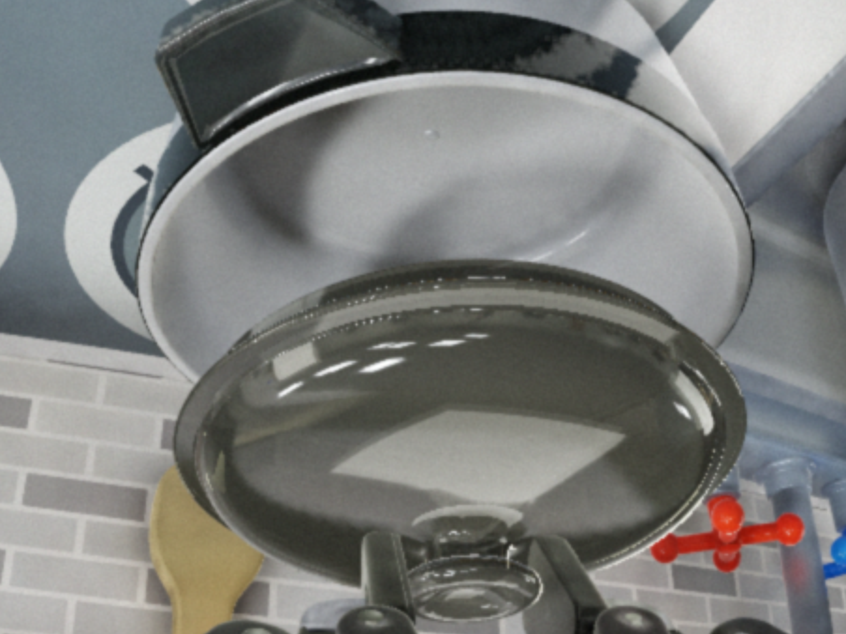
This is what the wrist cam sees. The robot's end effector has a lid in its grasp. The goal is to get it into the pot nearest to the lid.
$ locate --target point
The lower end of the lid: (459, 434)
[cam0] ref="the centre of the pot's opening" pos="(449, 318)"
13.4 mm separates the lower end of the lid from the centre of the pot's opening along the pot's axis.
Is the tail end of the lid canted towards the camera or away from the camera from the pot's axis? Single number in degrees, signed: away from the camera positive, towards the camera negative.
-4

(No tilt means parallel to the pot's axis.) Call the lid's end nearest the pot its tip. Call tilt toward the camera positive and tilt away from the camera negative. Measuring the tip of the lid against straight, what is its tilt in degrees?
-4°

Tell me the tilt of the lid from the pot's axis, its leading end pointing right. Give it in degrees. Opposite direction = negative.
-1

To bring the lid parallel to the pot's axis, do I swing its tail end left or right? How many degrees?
1 deg left

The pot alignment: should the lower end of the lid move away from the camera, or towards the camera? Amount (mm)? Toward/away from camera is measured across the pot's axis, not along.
25.1 mm towards

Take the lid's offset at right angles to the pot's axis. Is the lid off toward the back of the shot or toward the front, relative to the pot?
Toward the back
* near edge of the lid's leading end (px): (446, 257)
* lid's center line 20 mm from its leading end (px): (465, 516)
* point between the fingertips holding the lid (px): (462, 576)
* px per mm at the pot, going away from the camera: 2.8
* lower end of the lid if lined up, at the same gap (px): (453, 375)
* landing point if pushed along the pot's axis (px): (456, 381)
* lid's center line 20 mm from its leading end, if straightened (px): (464, 519)
